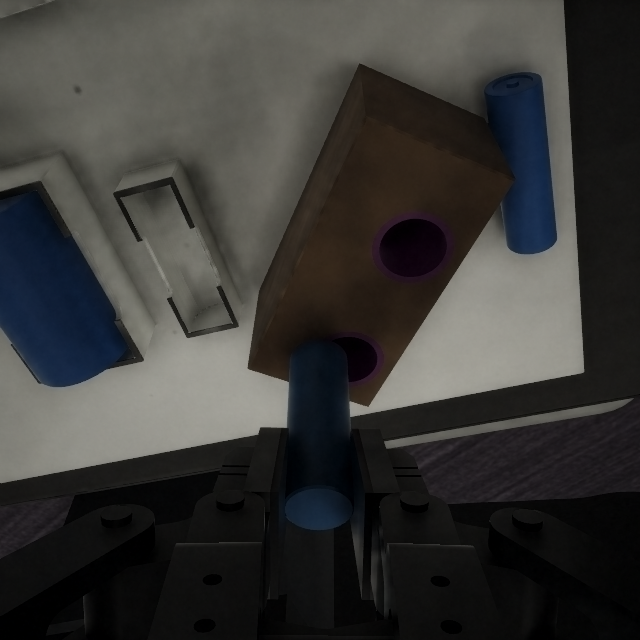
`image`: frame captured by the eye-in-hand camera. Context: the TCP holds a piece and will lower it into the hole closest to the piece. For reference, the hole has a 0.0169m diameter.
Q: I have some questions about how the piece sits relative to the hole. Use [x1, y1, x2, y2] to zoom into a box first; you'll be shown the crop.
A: [170, 240, 430, 500]
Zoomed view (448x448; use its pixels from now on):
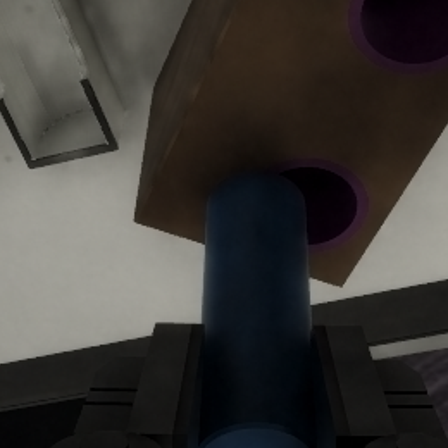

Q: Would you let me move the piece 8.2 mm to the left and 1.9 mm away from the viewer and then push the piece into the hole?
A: No. That move goes the wrong way. Shift the piece 8.2 mm to the right and 1.9 mm away from the viewer. Then slide it straight in.

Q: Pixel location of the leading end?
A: (256, 206)

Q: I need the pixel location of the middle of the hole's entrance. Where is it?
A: (306, 207)

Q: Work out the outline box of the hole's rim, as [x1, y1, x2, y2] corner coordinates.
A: [255, 167, 357, 244]

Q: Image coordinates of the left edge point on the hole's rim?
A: (254, 207)

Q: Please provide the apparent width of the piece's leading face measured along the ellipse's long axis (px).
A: 98 px

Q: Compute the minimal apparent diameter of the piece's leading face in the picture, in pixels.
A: 74 px

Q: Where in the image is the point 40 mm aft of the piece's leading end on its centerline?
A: (257, 402)

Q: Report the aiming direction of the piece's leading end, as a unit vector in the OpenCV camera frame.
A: [-0.01, -0.61, 0.79]

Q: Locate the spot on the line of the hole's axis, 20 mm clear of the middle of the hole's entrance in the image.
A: (309, 293)

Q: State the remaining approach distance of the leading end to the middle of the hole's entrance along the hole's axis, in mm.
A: 2.0 mm

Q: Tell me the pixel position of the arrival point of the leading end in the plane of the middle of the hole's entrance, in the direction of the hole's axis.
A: (256, 198)

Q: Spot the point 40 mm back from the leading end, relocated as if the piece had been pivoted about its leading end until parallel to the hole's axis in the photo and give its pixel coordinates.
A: (252, 399)

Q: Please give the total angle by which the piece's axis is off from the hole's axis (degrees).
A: 1 degree
